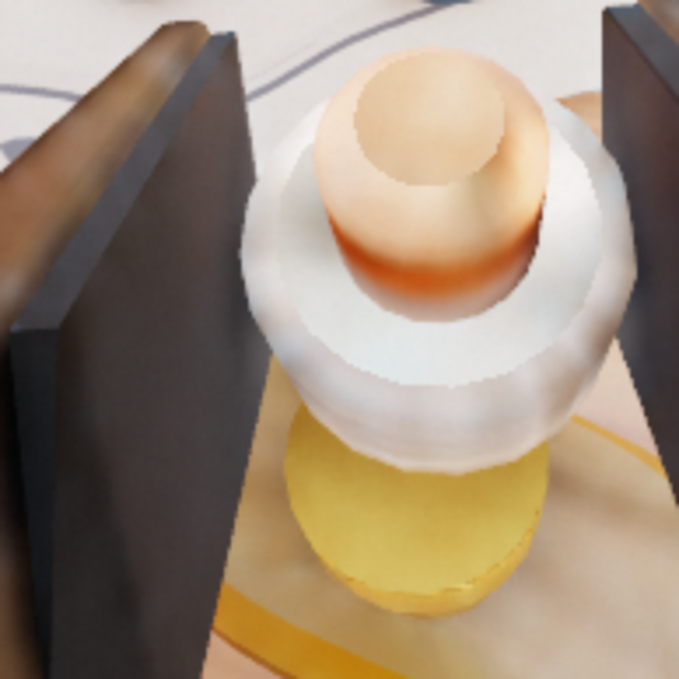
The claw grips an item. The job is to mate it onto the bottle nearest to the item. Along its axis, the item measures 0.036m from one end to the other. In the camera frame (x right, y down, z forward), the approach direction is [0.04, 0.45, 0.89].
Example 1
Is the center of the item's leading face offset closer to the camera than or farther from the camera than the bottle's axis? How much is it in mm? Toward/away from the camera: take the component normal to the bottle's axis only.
farther, 11.4 mm

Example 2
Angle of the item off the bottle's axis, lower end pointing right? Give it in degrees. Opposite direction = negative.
0

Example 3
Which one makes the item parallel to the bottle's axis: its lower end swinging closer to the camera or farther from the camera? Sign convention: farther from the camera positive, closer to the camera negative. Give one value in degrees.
-4

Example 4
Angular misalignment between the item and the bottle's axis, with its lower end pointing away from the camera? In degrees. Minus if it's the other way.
4

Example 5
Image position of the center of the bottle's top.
(416, 455)

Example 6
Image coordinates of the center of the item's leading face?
(444, 306)

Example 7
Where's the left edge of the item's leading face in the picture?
(278, 332)

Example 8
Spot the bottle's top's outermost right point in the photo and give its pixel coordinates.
(548, 434)

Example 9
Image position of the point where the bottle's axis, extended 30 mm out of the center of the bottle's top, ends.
(389, 342)

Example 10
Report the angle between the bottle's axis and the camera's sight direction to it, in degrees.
15°

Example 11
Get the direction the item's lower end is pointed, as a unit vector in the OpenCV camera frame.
[0.02, 0.38, 0.92]

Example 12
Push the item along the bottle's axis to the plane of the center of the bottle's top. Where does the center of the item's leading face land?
(447, 335)

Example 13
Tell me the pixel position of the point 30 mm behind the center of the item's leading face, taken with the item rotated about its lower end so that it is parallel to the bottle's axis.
(427, 135)

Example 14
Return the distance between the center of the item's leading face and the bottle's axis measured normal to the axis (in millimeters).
12.3 mm
